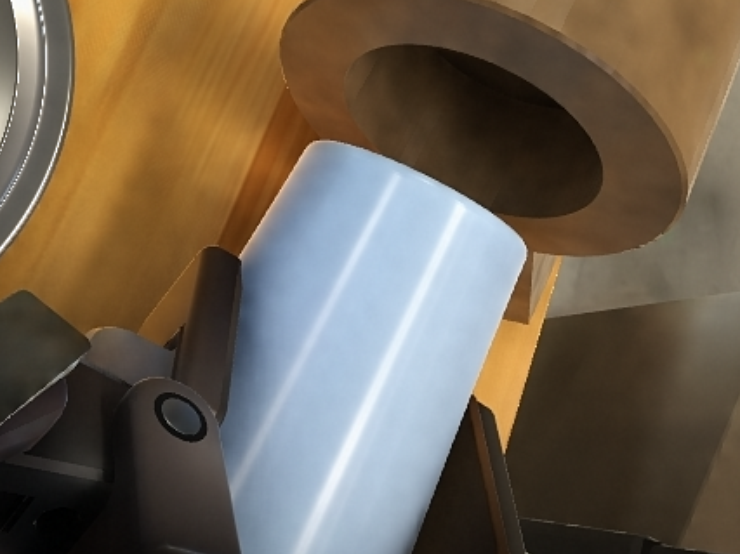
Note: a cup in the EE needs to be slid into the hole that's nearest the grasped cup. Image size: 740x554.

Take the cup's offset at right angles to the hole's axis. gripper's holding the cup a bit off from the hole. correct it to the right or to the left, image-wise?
to the right

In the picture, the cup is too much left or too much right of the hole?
Too much left

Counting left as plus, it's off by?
3 mm

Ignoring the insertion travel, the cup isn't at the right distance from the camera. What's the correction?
Bring it closer to the camera.

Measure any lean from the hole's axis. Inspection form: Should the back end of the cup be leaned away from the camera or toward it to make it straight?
The back end should be leaned 16° toward the camera.

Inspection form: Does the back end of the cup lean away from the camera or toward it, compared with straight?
The back end leans 16° away from the camera.
